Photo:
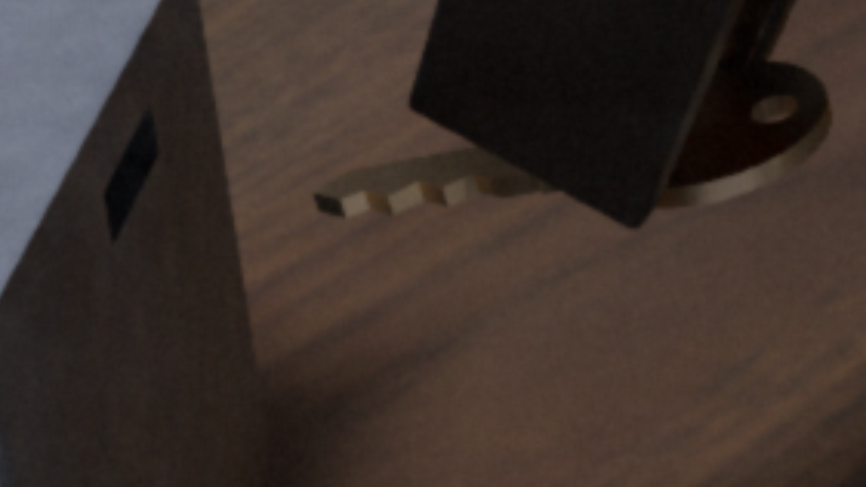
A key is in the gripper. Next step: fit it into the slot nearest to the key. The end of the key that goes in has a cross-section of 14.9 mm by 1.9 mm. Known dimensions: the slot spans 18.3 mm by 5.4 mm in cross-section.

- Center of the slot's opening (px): (132, 172)
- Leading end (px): (316, 200)
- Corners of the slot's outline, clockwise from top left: (150, 101), (159, 152), (112, 246), (103, 193)
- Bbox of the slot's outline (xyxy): [103, 101, 159, 246]
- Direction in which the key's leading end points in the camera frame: [-0.93, 0.17, 0.34]
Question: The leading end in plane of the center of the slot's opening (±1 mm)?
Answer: No
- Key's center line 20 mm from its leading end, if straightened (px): (541, 194)
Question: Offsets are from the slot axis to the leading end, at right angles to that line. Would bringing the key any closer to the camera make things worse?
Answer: Yes
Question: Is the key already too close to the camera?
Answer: Yes
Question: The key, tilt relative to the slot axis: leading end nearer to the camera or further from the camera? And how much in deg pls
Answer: 5.4° further
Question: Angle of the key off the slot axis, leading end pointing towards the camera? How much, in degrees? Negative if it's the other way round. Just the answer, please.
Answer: -5.4
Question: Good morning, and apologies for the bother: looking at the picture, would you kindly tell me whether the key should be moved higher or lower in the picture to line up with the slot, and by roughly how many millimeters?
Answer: Higher, by 3 mm
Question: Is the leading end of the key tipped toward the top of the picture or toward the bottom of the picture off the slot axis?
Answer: Down
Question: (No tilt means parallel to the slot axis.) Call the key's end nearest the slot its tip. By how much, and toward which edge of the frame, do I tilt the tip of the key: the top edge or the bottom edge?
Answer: 7.9° toward the top edge
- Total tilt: 9.6°
